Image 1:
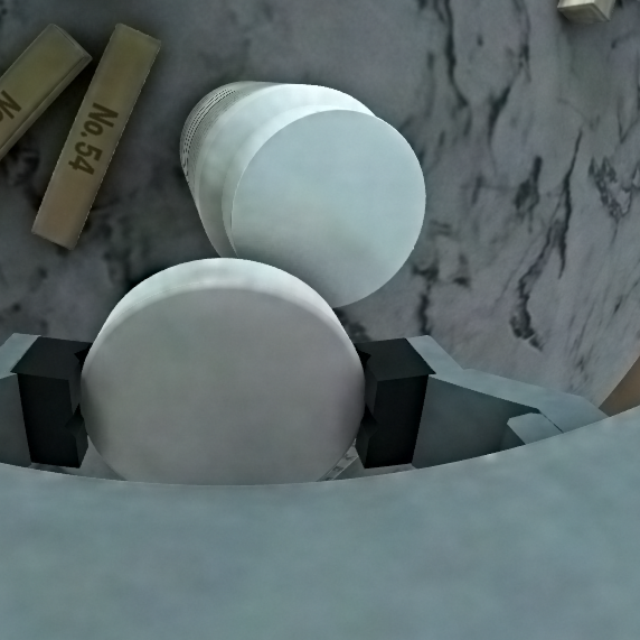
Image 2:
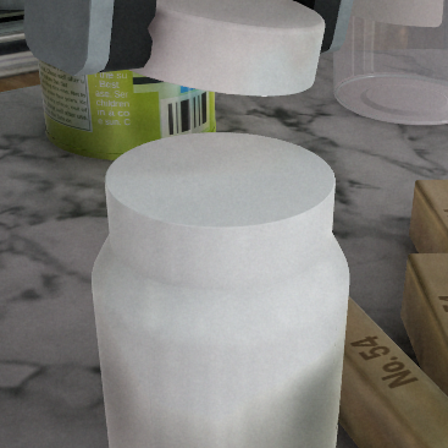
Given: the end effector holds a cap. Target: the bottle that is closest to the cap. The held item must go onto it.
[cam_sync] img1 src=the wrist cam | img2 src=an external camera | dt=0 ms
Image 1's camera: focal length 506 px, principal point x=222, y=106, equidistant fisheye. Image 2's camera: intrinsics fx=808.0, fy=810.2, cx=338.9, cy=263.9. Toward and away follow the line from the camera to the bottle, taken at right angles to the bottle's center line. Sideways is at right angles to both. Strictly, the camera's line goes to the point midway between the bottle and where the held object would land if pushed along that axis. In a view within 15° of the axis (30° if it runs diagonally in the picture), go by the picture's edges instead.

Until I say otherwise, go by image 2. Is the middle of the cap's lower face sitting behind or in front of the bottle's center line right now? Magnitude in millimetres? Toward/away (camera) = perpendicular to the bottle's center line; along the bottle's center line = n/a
behind, 36.0 mm
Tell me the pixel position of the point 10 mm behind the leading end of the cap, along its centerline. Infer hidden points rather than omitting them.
x=211, y=10
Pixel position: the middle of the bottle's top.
x=222, y=174
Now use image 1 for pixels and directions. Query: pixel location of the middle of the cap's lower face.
x=222, y=377
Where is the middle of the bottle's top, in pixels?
x=335, y=214
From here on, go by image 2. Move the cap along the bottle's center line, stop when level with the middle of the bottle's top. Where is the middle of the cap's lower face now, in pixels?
x=206, y=105
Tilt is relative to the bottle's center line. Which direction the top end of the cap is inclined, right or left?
It is inclined to the right.
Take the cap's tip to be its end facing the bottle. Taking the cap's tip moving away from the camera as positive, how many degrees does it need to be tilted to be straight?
2°
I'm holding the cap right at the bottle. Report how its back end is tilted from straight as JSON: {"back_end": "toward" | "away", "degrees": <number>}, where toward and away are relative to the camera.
{"back_end": "away", "degrees": 2}
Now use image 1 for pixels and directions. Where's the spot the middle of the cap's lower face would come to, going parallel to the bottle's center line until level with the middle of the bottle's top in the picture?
x=215, y=350
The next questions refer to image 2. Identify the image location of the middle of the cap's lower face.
x=205, y=58
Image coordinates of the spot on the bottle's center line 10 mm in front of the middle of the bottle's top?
x=221, y=121
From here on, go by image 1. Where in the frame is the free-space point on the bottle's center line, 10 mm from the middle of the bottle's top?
x=355, y=229
